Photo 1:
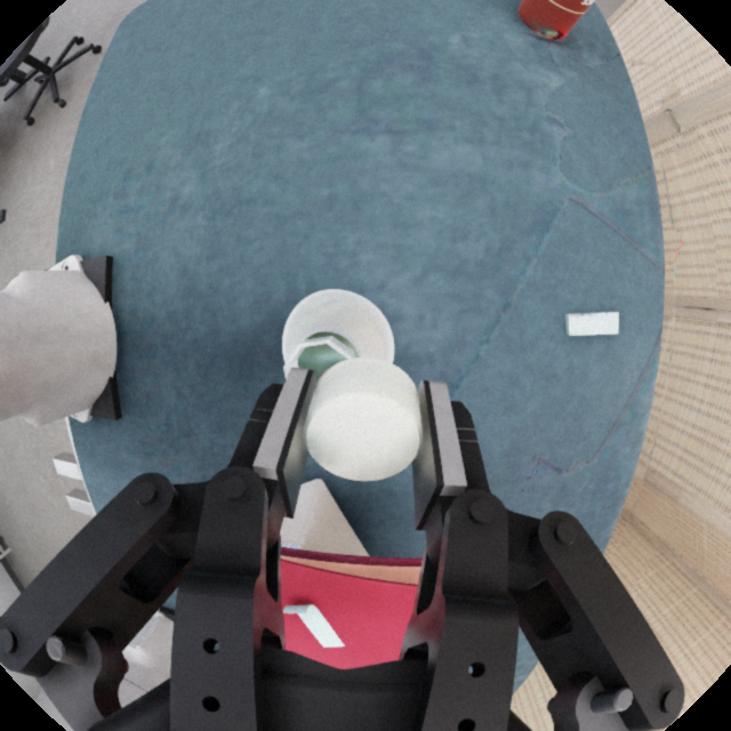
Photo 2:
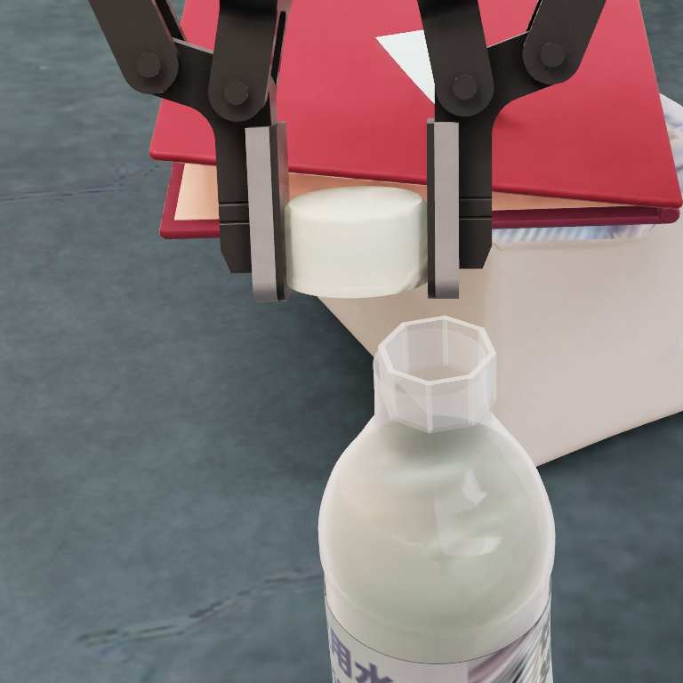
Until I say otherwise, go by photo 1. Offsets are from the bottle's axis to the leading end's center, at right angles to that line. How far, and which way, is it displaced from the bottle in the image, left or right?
16.2 mm right
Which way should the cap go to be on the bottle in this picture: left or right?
left
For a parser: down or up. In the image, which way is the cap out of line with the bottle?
down
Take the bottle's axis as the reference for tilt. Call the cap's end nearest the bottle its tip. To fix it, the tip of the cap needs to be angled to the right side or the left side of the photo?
It needs to be angled to the left side.
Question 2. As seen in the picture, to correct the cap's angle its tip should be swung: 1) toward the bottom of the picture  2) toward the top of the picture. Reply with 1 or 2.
1
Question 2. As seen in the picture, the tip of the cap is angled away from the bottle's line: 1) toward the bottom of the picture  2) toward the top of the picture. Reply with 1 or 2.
2
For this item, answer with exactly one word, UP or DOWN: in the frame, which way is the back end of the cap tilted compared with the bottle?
DOWN
